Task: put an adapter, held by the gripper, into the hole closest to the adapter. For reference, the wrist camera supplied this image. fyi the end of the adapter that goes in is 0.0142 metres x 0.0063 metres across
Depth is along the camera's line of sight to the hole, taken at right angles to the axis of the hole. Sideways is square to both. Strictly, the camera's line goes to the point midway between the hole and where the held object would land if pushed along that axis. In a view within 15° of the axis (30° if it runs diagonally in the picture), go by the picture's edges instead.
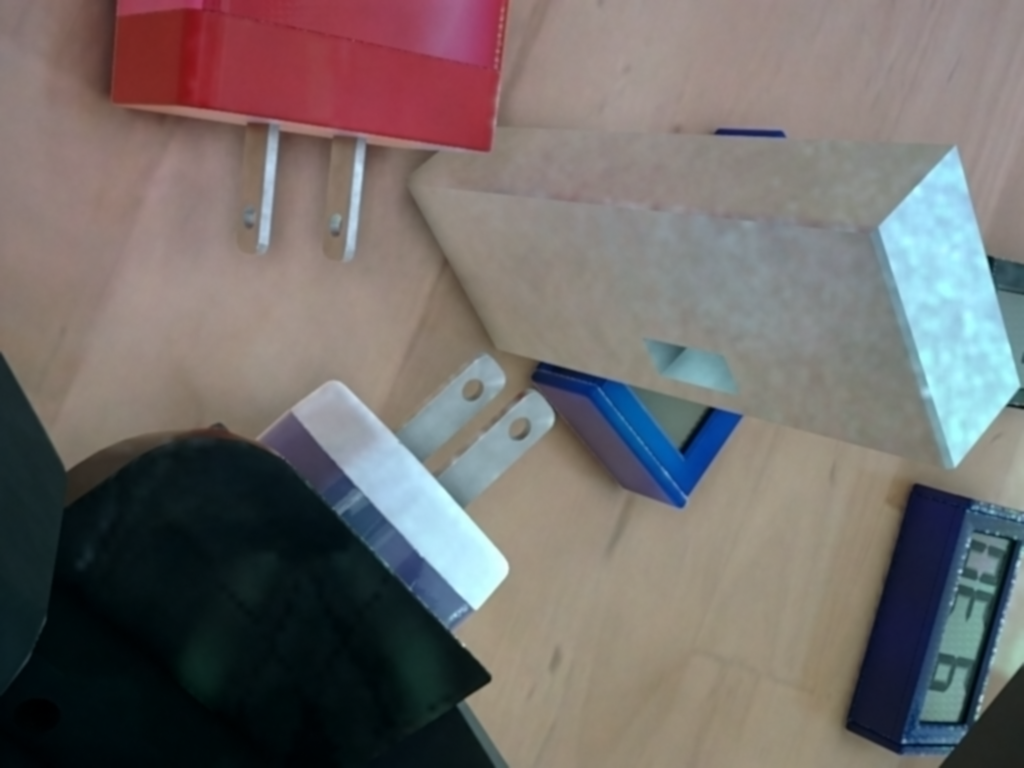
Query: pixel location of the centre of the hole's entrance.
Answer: (690, 365)
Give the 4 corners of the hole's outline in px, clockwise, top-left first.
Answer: (642, 337), (723, 355), (740, 396), (659, 375)
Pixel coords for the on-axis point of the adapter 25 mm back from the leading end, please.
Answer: (373, 517)
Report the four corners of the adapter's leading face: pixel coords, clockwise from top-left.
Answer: (482, 346), (536, 387), (559, 419), (505, 377)
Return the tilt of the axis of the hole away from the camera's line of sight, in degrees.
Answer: 61°
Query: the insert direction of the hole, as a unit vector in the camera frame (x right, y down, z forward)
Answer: [0.67, -0.63, 0.39]
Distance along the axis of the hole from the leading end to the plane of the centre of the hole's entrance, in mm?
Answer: 19.2 mm
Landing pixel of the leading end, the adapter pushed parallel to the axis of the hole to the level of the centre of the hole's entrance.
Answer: (616, 290)
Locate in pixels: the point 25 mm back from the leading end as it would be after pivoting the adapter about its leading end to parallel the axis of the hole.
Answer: (380, 515)
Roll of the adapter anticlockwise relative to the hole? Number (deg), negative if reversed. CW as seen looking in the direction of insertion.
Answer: -3
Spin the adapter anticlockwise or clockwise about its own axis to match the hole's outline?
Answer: Anticlockwise
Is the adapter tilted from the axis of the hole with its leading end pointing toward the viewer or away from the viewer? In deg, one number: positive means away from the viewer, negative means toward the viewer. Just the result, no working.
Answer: -16
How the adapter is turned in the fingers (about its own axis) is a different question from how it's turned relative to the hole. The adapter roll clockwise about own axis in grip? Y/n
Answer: Yes
